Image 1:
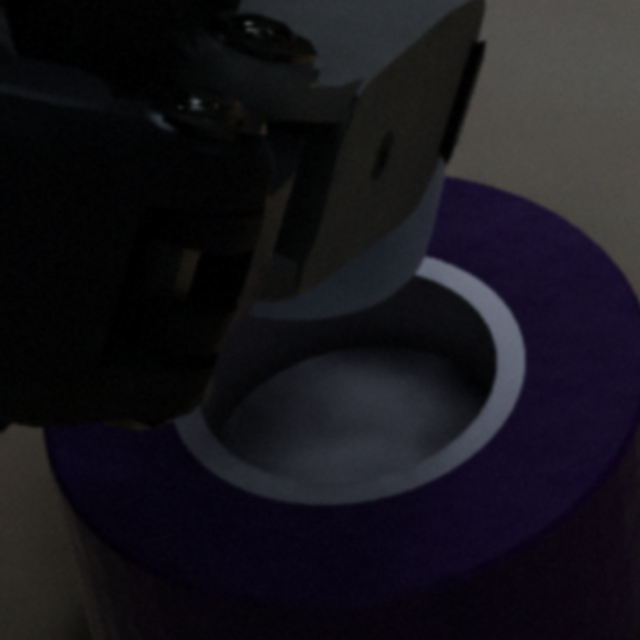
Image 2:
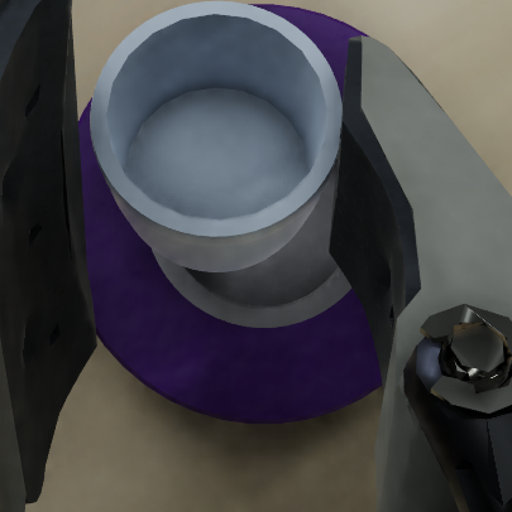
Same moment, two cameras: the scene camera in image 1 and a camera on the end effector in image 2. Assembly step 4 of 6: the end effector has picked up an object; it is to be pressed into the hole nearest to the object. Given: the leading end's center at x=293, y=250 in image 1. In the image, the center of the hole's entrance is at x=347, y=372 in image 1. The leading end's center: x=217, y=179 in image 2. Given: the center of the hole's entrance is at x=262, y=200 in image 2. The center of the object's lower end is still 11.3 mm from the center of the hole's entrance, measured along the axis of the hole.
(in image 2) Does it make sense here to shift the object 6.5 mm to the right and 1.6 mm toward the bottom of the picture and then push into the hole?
Not yet. Tilt the object's tail end 13° toward the bottom of the picture, pivoting on its leading end. Then make that move, and guide it straight in.
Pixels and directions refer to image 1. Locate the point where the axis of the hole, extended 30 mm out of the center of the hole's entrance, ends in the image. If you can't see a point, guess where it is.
x=308, y=138
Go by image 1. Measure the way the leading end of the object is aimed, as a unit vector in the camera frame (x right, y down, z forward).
[-0.10, 0.86, 0.50]
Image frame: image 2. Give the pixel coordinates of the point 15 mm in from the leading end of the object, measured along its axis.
x=217, y=136
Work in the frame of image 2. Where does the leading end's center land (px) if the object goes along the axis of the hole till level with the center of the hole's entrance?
x=217, y=189
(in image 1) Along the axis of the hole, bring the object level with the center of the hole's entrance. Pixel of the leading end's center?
x=308, y=335
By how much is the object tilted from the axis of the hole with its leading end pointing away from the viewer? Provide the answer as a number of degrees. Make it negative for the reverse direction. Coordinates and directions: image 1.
-9
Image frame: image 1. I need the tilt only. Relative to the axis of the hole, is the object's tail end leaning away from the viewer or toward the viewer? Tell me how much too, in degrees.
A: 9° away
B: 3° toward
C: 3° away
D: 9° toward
A
